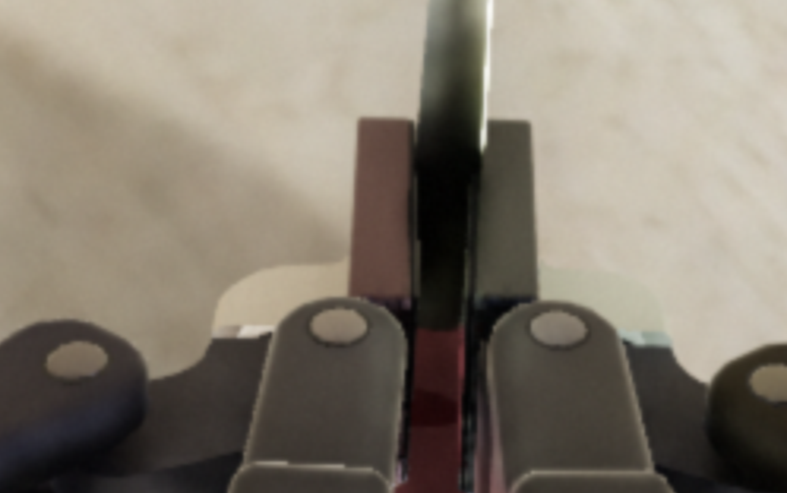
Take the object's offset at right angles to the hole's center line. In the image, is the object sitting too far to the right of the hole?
Yes
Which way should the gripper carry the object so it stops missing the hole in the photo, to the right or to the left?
It should carry it to the left.
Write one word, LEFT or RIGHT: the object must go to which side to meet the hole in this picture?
LEFT
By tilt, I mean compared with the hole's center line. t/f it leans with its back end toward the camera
false
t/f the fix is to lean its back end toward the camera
true
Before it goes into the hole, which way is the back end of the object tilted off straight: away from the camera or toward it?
The back end is tilted 6° away from the camera.
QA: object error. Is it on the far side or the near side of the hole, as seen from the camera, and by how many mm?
Far side, 1.6 mm
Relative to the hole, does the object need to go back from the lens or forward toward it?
Forward toward the lens, 1.6 mm.
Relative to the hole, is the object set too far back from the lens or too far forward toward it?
Too far back from the lens, 1.6 mm.
